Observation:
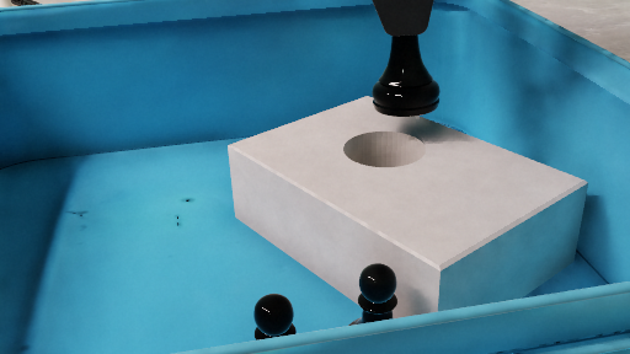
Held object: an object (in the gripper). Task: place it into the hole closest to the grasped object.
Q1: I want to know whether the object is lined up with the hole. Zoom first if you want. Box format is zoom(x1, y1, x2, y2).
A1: zoom(310, 0, 520, 210)
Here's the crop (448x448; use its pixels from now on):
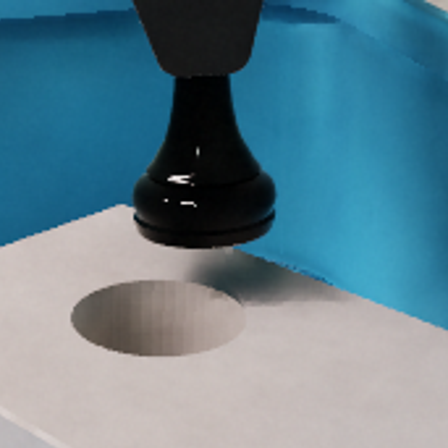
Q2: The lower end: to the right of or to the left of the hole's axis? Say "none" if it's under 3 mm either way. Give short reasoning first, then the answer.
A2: Lower end at (204, 227), hole at (158, 316)
Gap along the axis ≈ 8.0 mm
Pushed straight in, it lands at (202, 279)
Its miss has a component of 43.5 px to the right
Scale that way ≈ 7.28 px/mm
Offset = 43.5 / 7.28 = 6.0 mm
So: right
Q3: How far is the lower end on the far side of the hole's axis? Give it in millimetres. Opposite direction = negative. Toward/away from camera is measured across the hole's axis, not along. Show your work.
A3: Lower end at (204, 227), hole at (158, 316)
Gap along the axis ≈ 8.0 mm
Pushed straight in, it lands at (202, 279)
Its miss has a component of 37.3 px further from the camera
Scale that way ≈ 3.1 px/mm
Offset = 37.3 / 3.1 = 12.0 mm
So: 12.0
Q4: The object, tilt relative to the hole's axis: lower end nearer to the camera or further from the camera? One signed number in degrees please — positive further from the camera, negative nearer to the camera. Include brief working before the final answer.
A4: If it were straight, the object would be seen about 67° from end-on
It's seen about 72° from end-on
Its upper end leans 72 - 67 = 5° further from the camera, so its lower end points nearer to the camera
So: -5
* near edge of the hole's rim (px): (155, 357)
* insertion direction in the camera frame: [0.03, 0.88, 0.48]
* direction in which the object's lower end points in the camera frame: [0.07, 0.91, 0.41]
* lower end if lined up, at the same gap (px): (159, 262)
